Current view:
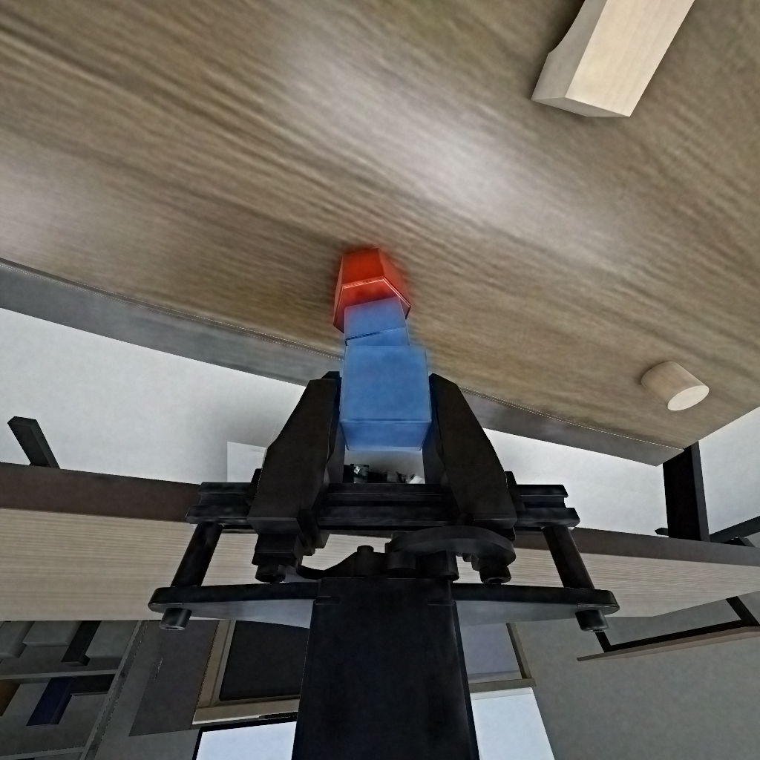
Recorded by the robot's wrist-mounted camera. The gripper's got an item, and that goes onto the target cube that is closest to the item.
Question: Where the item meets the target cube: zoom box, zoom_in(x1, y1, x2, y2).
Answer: zoom_in(260, 260, 480, 480)
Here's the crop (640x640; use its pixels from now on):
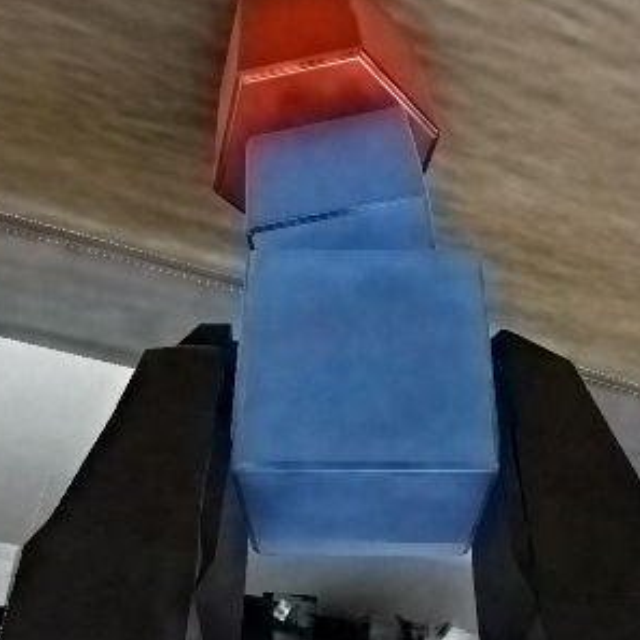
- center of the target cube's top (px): (352, 289)
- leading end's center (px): (362, 314)
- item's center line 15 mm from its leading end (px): (362, 412)
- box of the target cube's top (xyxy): [240, 192, 450, 372]
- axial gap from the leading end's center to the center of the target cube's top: 16.2 mm
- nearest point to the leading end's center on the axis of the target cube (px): (361, 358)
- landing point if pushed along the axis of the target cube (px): (353, 247)
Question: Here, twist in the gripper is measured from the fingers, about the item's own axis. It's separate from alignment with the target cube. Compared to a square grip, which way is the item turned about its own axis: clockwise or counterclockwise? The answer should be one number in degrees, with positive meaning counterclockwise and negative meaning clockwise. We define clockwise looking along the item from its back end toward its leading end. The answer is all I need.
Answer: 0
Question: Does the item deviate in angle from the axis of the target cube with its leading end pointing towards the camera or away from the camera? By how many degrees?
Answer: 17 degrees towards
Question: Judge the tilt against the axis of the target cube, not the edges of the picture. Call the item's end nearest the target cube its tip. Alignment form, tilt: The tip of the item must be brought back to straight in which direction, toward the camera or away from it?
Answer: The tip must be brought back 17° away from the camera.
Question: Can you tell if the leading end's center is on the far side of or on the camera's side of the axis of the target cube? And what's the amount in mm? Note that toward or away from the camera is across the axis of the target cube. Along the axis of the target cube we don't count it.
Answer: 8.2 mm to the camera's side
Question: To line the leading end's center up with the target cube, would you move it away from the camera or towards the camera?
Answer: away
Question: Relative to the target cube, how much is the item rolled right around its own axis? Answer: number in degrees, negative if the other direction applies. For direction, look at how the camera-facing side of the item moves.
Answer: 10
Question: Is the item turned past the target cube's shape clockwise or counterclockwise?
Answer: clockwise
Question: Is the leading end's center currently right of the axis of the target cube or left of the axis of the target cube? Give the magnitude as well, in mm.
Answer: 0.9 mm right
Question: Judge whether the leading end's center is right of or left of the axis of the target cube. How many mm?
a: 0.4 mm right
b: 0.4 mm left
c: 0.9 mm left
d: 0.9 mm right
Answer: d
